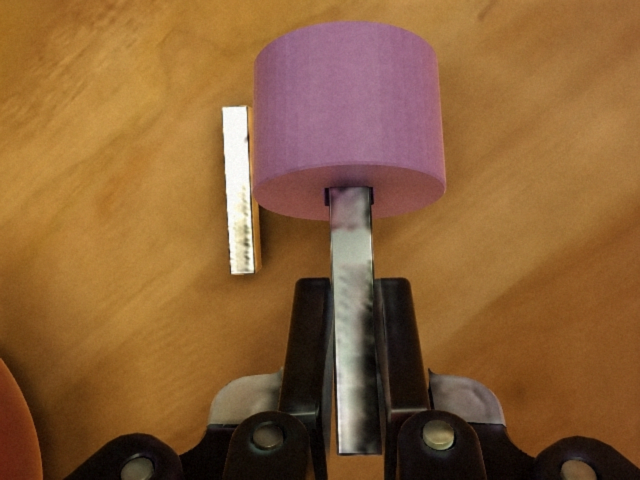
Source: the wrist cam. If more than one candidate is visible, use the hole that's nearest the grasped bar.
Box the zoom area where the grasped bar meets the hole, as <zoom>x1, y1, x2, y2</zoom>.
<zoom>190, 80, 500, 390</zoom>
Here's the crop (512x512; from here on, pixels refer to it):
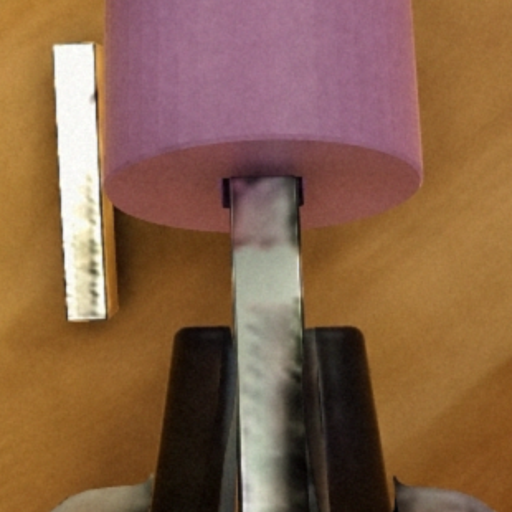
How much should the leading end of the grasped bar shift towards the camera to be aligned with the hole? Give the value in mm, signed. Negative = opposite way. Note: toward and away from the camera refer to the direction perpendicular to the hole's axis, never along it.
-5.9
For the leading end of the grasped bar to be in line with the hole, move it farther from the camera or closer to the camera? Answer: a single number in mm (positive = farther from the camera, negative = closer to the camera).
5.9
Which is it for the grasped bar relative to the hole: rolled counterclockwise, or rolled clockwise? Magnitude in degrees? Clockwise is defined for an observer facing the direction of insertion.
1° counterclockwise
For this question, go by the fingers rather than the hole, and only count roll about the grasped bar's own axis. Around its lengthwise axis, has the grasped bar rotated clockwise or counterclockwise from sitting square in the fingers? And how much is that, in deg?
1° counterclockwise
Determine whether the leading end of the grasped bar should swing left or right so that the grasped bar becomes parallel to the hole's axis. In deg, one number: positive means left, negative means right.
1
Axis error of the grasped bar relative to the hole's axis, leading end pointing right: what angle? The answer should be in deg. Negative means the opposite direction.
1
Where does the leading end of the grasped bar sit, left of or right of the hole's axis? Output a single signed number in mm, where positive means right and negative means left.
0.3
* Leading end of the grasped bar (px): (264, 189)
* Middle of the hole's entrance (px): (262, 192)
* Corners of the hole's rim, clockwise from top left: (216, 178), (306, 174), (303, 206), (222, 209)
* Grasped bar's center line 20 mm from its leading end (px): (267, 329)
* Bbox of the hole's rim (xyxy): [216, 174, 306, 209]
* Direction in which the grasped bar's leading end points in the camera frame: [0.00, -0.97, 0.26]
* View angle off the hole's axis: 73°
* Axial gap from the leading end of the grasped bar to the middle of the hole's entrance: 1.3 mm
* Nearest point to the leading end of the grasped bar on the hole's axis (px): (262, 201)
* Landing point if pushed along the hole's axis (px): (264, 180)
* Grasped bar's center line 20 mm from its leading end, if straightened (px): (269, 330)
